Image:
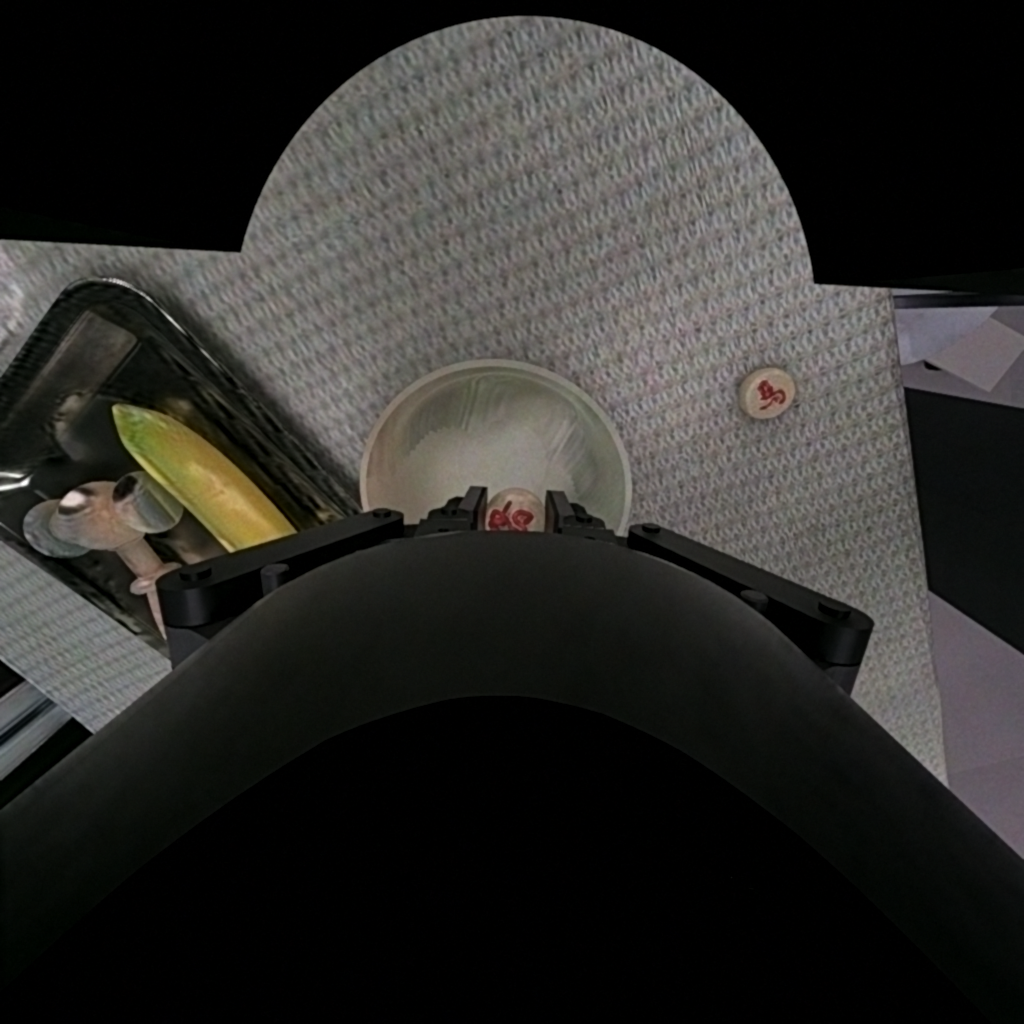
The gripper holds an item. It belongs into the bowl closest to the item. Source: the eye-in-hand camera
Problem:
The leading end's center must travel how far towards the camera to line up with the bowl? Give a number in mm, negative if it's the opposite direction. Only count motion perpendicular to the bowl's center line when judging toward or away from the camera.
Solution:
-2.4
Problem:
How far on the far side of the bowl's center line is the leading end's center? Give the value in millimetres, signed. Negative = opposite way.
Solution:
-2.4
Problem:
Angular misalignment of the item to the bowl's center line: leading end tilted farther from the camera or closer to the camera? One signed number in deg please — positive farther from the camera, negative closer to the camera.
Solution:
4
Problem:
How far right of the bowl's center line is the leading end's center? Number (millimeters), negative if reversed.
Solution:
9.3
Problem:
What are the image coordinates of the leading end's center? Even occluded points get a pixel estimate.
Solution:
(515, 514)
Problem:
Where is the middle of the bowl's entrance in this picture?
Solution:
(494, 501)
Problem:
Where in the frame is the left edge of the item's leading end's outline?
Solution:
(486, 510)
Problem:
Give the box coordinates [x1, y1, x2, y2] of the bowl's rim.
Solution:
[367, 367, 624, 606]
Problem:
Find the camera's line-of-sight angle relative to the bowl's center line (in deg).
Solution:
23
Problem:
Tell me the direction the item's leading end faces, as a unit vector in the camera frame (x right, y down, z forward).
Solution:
[0.02, -0.35, 0.94]
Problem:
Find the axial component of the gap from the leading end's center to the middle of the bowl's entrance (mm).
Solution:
15.7
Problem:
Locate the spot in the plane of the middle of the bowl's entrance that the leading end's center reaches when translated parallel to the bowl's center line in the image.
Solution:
(516, 499)
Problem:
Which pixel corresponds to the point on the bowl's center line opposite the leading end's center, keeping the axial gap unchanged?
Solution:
(492, 516)
